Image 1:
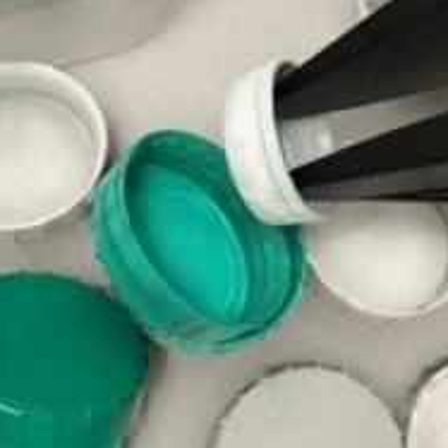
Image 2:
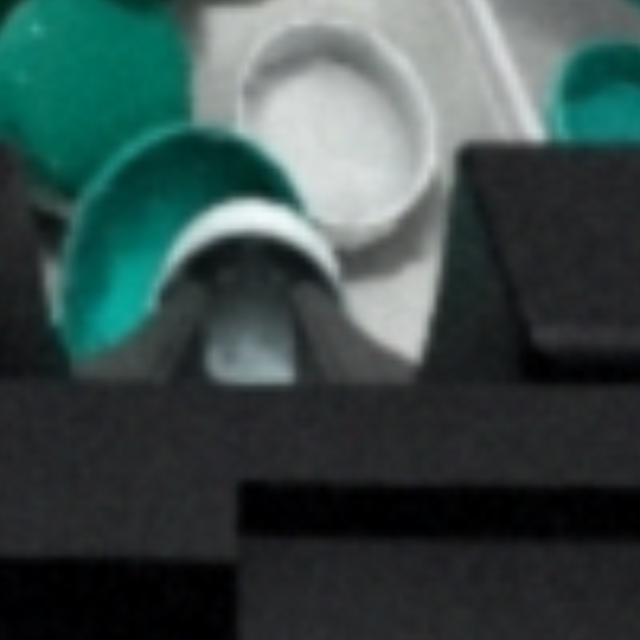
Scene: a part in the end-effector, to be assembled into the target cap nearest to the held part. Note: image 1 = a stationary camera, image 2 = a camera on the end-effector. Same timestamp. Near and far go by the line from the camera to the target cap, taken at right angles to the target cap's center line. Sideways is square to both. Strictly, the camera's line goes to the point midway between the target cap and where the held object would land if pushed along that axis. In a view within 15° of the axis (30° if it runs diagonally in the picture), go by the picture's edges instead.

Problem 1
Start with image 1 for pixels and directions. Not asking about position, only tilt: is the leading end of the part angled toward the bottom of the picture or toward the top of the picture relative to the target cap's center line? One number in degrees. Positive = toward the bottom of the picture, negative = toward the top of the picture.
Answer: -20
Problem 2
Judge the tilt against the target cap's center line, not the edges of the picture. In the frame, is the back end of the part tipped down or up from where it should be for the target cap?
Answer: down
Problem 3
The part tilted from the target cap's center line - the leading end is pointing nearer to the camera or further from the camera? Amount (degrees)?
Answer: 7 degrees nearer
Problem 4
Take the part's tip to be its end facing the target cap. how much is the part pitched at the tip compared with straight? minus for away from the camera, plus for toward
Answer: +7°
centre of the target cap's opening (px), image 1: [212, 224]
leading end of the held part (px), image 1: [254, 151]
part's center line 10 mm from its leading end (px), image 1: [307, 138]
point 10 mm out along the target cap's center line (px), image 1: [250, 198]
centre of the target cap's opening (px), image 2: [192, 278]
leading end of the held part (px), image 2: [252, 292]
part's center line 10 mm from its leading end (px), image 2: [250, 340]
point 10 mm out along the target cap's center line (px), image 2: [204, 300]
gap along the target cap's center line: 16.1 mm
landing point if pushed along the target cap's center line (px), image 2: [228, 258]
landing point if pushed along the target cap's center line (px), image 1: [194, 195]
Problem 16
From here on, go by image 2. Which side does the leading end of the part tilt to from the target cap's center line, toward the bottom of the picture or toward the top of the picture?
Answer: up
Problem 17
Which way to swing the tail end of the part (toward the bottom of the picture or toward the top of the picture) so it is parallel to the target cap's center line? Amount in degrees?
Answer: 15 degrees up
